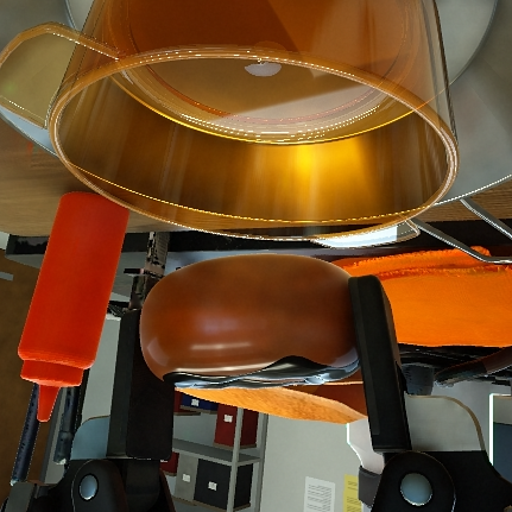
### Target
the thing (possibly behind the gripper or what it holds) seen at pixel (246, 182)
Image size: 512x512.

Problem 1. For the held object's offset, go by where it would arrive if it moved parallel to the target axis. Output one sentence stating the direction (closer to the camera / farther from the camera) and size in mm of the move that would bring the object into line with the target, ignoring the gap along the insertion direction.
Move it 27.6 mm closer to the camera.
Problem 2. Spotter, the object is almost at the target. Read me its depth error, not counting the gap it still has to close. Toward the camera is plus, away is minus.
-27.6 mm
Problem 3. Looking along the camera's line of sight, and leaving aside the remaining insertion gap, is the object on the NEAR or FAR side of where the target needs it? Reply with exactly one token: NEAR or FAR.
FAR
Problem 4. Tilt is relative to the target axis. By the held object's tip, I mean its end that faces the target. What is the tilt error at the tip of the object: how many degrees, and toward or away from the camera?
5° away from the camera
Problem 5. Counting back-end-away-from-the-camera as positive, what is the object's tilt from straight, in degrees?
-5 degrees
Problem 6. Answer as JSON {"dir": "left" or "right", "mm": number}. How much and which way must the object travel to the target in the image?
{"dir": "left", "mm": 4.9}
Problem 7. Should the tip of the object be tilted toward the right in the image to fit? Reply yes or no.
yes
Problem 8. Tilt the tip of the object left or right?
Right
